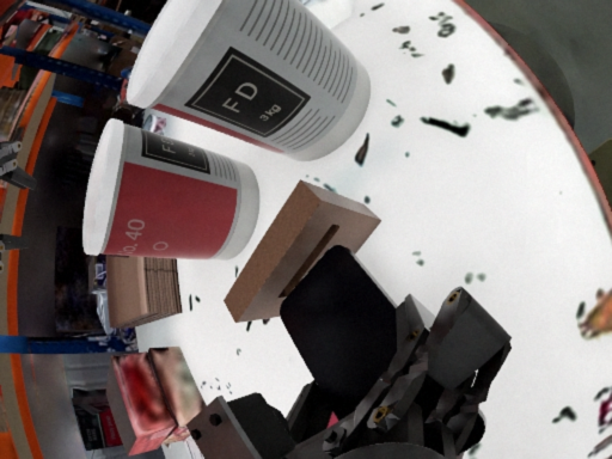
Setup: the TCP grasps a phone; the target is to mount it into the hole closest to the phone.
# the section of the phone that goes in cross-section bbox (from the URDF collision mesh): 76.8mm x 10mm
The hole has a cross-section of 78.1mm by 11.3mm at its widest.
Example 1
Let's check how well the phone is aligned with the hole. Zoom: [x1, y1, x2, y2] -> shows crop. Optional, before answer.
[200, 220, 420, 440]
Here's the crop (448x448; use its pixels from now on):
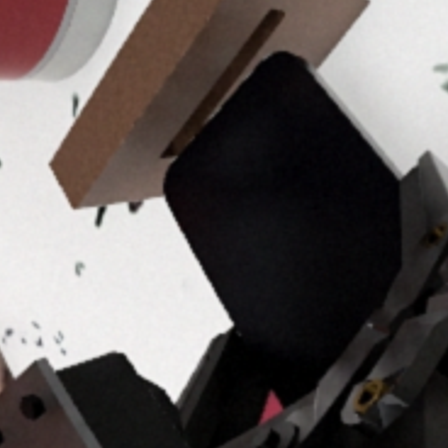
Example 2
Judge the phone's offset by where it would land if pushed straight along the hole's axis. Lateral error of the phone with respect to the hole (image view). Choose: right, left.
Left
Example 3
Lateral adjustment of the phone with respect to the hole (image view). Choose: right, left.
Right
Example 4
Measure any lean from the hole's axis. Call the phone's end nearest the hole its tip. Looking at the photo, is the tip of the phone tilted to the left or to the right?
To the right.
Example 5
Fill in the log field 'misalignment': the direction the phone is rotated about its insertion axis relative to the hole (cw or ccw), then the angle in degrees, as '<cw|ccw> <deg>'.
cw 5
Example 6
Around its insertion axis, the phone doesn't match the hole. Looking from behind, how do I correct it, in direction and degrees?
Counter-clockwise by 5°
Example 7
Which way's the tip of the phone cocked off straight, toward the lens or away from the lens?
Away
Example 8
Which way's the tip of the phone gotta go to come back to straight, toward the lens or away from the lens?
Toward
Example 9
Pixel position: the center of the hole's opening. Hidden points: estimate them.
[219, 89]
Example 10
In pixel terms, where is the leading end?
[220, 115]
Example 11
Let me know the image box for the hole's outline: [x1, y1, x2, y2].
[158, 8, 288, 158]
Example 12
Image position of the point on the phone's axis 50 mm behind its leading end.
[290, 221]
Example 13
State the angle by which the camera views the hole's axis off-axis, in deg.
62°
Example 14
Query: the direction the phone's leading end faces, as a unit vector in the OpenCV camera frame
[-0.45, -0.61, 0.65]
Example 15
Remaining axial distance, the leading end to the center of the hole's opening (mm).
8.9 mm
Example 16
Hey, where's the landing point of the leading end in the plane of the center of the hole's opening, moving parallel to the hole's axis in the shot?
[207, 98]
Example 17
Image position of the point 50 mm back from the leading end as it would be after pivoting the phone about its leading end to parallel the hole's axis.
[303, 219]
